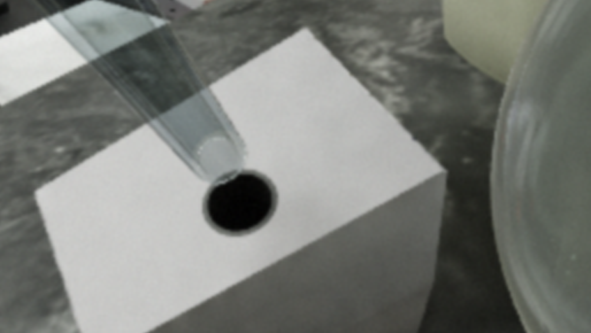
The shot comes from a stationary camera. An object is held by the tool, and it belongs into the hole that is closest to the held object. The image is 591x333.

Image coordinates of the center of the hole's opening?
[238, 201]
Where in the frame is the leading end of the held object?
[219, 157]
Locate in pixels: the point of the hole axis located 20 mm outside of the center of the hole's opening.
[200, 125]
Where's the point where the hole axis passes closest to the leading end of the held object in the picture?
[217, 158]
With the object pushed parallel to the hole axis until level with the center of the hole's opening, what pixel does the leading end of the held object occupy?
[241, 200]
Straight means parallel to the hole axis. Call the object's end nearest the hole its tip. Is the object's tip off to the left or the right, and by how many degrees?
The right, 5°
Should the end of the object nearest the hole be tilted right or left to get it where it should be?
left
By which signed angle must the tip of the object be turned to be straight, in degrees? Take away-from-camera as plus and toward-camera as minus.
-11°
